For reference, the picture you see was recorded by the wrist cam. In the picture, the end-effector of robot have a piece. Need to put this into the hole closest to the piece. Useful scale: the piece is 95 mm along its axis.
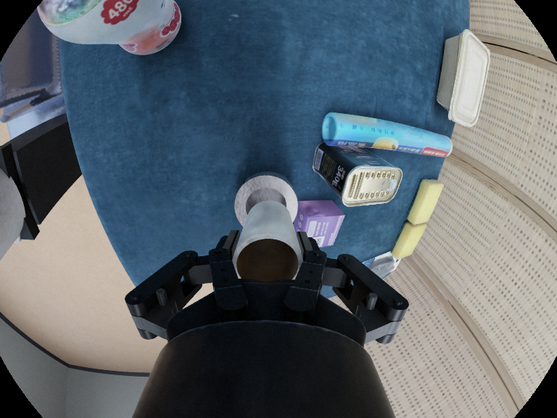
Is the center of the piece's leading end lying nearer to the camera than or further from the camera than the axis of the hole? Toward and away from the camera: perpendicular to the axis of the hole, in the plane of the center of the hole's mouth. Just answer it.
Further
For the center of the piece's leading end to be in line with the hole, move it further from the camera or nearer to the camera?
Nearer
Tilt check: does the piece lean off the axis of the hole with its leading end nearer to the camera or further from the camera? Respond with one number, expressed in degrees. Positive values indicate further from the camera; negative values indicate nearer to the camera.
1
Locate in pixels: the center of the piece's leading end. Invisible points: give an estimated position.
(268, 221)
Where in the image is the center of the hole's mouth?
(266, 207)
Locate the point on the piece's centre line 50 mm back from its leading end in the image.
(268, 239)
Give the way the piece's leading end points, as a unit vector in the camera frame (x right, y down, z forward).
[-0.03, -0.26, 0.97]
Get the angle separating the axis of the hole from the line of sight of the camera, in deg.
15°
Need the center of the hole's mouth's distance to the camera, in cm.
26.6 cm
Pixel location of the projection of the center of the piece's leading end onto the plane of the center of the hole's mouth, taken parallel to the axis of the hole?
(269, 211)
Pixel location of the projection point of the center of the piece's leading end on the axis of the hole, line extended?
(265, 216)
